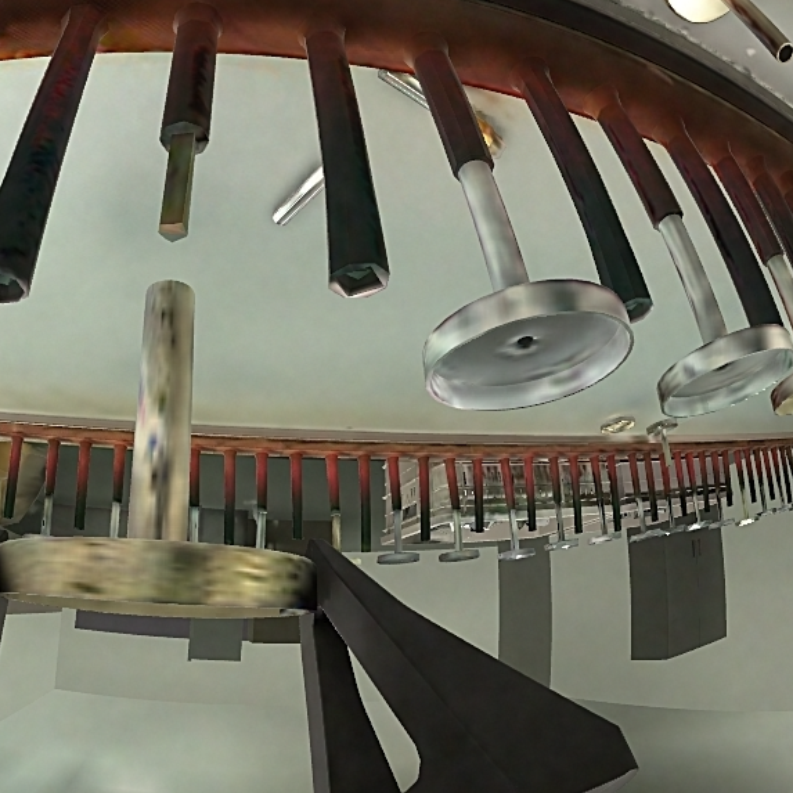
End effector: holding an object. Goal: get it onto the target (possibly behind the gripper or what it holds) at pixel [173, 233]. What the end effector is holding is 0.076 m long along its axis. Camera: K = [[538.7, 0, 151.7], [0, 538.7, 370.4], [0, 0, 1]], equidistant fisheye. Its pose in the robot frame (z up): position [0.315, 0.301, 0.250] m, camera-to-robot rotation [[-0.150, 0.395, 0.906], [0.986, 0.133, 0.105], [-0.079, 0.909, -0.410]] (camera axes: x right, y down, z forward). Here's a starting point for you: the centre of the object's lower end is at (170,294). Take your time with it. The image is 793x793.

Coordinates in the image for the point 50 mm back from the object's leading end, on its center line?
(159,488)
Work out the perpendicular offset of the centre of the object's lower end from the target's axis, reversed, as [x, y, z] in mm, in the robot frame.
[1.9, -0.2, 0.0]
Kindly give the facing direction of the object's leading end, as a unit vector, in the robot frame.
[0.06, -0.01, -1.00]
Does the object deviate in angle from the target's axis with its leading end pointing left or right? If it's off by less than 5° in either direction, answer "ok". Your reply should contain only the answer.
ok
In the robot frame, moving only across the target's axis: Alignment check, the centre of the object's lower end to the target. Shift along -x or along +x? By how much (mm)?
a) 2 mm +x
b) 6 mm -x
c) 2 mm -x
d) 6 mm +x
a
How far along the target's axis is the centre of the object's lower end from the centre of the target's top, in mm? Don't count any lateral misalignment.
22 mm
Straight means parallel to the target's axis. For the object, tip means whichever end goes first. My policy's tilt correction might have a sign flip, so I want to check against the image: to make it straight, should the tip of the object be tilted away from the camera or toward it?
The tip should be tilted toward the camera.
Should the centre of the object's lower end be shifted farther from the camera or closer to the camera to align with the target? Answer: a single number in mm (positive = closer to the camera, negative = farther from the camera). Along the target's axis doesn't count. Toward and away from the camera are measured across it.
-2
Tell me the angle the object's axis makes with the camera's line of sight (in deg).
54.1°
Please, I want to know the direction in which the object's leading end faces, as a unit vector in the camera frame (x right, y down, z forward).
[0.06, -0.88, 0.47]
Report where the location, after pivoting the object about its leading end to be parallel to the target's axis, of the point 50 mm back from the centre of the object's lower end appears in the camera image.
(155,491)
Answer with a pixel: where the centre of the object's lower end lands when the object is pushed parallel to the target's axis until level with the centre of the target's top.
(175,229)
